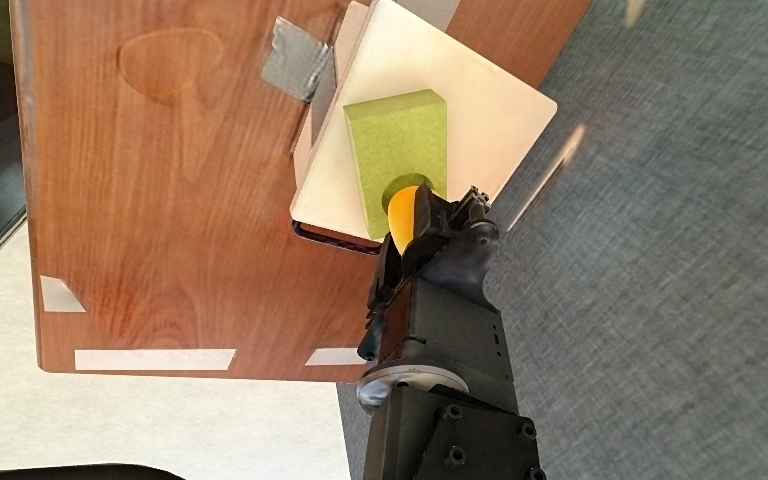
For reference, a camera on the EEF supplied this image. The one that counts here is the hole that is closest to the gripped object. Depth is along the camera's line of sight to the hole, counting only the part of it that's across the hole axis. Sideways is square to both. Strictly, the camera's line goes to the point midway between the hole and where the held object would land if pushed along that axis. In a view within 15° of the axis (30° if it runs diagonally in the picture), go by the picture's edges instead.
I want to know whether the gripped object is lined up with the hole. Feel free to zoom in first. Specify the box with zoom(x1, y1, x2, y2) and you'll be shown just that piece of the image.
zoom(350, 150, 450, 250)
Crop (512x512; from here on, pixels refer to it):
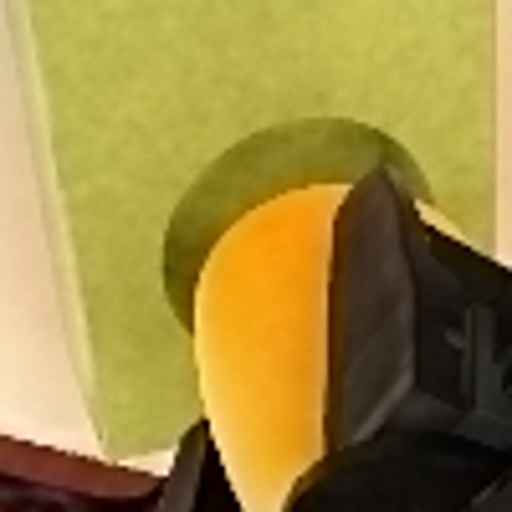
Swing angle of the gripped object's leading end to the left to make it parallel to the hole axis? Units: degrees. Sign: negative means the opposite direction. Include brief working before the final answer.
Leading end at (342, 309)
10 mm back along its center line: (341, 357)
If it were straight, that would be at (369, 355)
The difference has a component of 25.2 px to the left
At about 8.8 px/mm, that's 25.2 / 8.8 = 2.9 mm
Its tail end leans asin(2.9 / 10) = 17° that way, so its leading end points to the right
Answer: 17
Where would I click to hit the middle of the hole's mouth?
(299, 247)
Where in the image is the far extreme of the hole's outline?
(356, 342)
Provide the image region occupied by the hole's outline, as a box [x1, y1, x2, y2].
[161, 117, 434, 364]
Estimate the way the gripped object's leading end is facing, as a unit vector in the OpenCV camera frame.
[0.08, -0.62, 0.78]
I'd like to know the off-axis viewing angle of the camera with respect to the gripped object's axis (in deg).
34
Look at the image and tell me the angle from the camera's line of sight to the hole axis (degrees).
36
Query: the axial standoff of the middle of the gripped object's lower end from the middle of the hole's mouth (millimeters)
15.2
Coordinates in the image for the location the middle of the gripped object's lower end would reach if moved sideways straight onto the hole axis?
(337, 312)
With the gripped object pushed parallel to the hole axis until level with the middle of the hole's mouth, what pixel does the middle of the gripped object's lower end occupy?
(304, 244)
